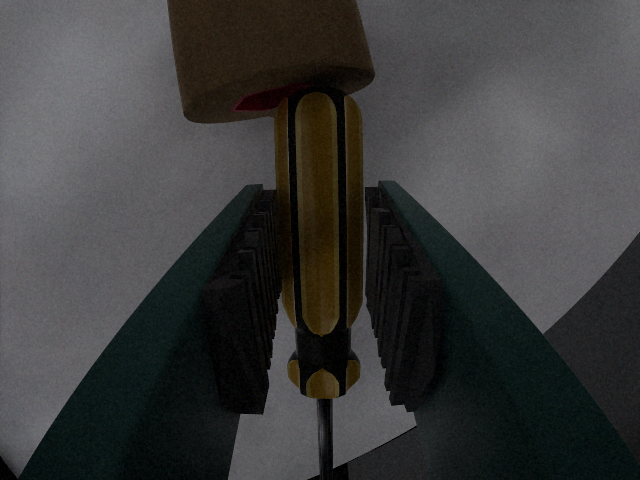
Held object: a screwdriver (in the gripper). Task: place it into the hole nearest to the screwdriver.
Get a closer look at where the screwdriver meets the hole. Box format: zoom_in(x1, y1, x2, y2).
zoom_in(140, 0, 520, 380)
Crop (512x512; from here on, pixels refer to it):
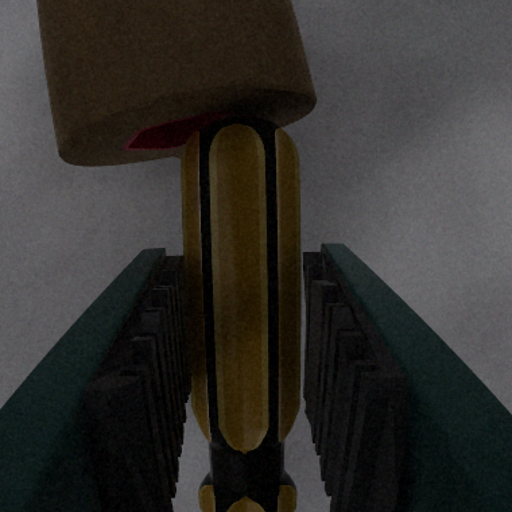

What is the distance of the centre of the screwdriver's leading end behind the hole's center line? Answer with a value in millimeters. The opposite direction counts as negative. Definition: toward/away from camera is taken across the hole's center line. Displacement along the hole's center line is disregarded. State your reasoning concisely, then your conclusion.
Leading end at (238, 117), hole at (188, 132)
Gap along the axis ≈ 0.6 mm
Pushed straight in, it lands at (238, 114)
Its miss has a component of 7.9 px toward the viewer
Scale that way ≈ 1.15 px/mm
Offset = 7.9 / 1.15 = 6.9 mm
=> -6.9

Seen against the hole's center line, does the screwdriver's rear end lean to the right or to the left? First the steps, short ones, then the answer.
Leading end at (238, 117)
50 mm back along its center line: (245, 390)
If it were straight, that would be at (291, 383)
The difference has a component of 47.0 px to the left
At about 5.26 px/mm, that's 47.0 / 5.26 = 8.9 mm
Its rear end leans asin(8.9 / 50) = 10° that way, so its leading end points to the right
=> left

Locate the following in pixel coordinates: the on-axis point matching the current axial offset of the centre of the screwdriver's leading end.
(189, 135)

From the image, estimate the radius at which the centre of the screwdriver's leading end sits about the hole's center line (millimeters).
11.7
